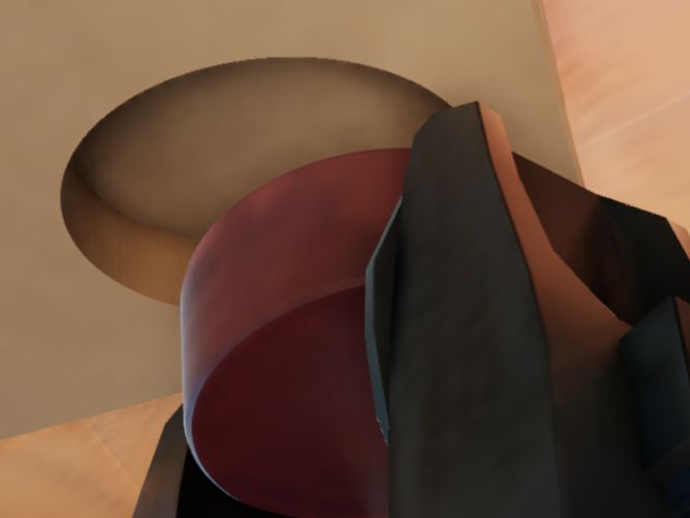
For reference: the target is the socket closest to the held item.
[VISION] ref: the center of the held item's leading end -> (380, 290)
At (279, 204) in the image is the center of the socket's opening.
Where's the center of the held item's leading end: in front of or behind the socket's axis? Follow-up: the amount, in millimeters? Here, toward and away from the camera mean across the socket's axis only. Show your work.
Leading end at (380, 290), socket at (279, 204)
Gap along the axis ≈ 7.8 mm
Pushed straight in, it lands at (371, 229)
Its miss has a component of 36.7 px away from the viewer
Scale that way ≈ 5.62 px/mm
Offset = 36.7 / 5.62 = 6.5 mm
Final answer: Behind, 6.5 mm
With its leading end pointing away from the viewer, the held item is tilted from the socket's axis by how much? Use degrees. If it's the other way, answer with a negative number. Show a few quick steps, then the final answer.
If it were straight, the held item would be seen about 58° from end-on
It's seen about 49° from end-on
Its back end leans 58 - 49 = 9° toward the viewer, so its leading end points away from the viewer
Final answer: 9
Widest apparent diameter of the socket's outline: 426 px
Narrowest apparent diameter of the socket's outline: 256 px
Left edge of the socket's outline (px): (67, 230)
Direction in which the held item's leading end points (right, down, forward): [-0.17, -0.74, 0.66]
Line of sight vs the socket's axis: 53°
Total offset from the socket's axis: 11.2 mm
